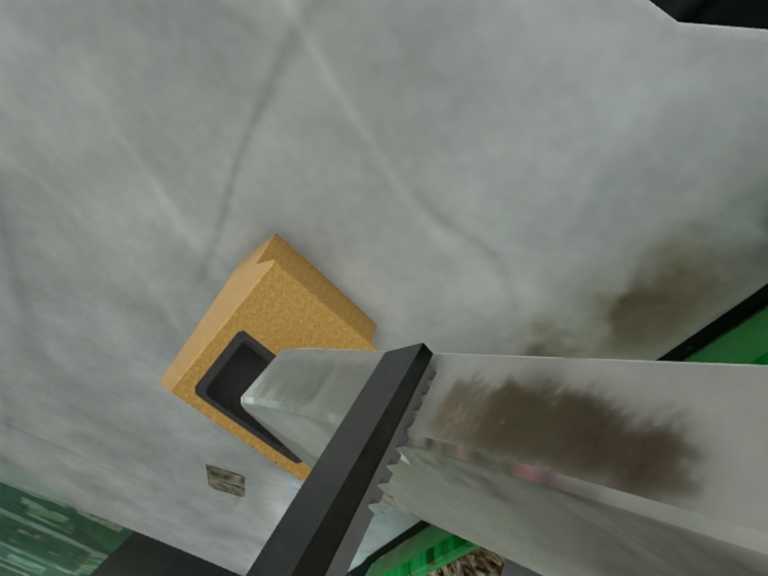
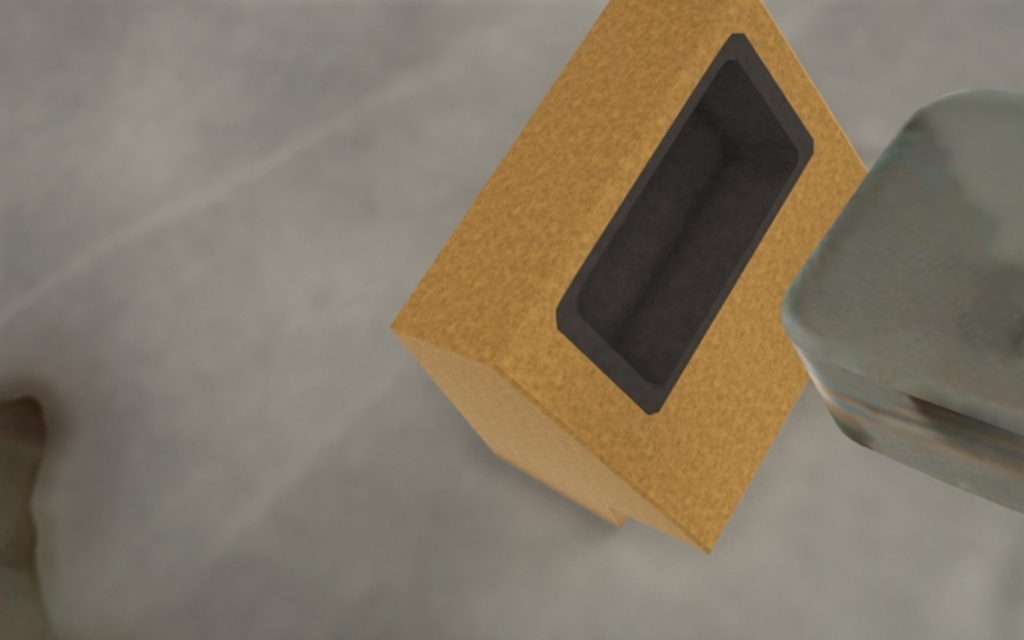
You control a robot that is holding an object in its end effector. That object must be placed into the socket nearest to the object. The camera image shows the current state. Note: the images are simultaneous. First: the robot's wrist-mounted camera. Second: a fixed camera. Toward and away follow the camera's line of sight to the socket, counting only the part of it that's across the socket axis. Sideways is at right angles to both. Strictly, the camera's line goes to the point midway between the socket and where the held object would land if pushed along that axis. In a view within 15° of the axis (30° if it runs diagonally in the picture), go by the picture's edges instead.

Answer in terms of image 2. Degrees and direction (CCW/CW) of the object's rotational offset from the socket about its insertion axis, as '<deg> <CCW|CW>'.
6 CW

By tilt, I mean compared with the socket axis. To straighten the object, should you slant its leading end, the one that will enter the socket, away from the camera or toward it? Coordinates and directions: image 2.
away

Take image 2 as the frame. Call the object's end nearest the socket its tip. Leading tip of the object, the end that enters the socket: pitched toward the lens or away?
Toward the lens

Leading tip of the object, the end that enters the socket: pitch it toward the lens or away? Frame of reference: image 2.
Away

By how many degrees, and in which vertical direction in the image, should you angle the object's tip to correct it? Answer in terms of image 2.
3° down
